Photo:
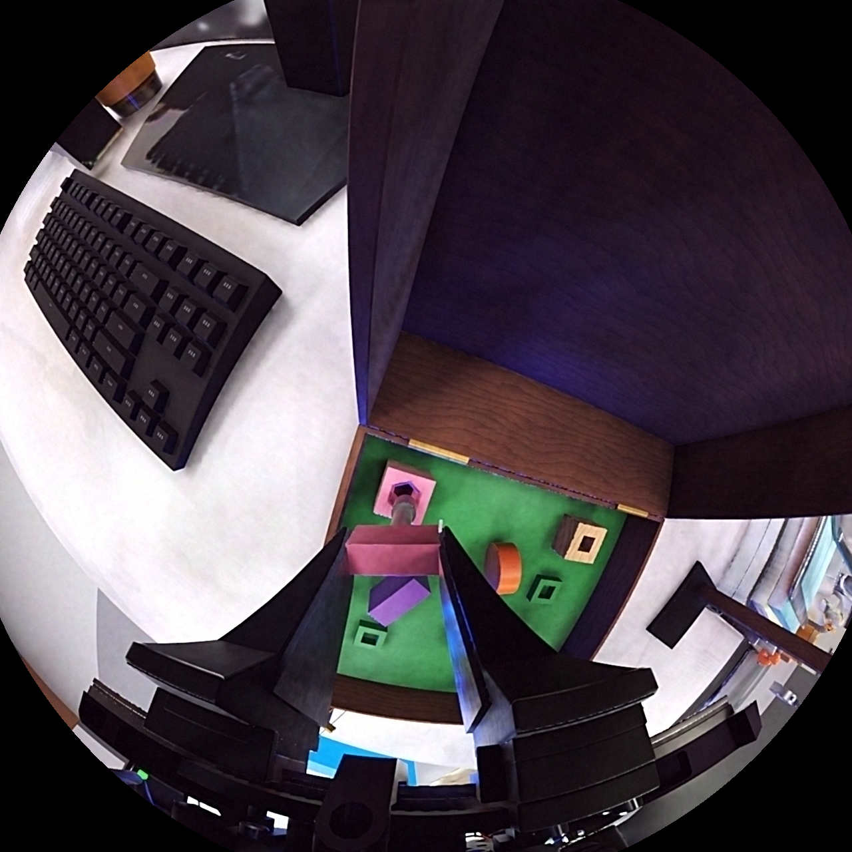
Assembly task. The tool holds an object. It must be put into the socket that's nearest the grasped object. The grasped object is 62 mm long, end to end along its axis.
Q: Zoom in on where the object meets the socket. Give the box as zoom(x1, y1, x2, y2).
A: zoom(350, 470, 450, 570)
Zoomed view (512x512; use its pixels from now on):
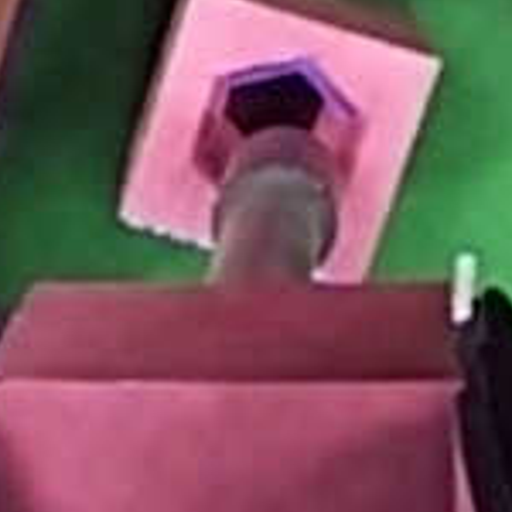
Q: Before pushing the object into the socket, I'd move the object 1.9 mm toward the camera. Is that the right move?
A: Not yet. Tilt the object's rear end 6° right, pivoting on its leading end. Then make that move, and push it straight in.
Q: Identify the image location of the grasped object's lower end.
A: (284,181)
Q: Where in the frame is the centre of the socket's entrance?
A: (278,142)
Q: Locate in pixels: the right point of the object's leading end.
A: (342,175)
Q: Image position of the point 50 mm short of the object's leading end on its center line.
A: (237,389)
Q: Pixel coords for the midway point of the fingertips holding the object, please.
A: (237,351)
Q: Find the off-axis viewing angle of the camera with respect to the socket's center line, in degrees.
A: 17°
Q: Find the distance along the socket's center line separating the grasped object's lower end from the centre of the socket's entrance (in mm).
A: 7.4 mm
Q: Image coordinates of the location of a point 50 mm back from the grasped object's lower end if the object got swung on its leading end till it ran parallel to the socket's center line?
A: (316,400)
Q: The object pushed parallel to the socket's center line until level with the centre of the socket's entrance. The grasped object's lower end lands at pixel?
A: (280,159)
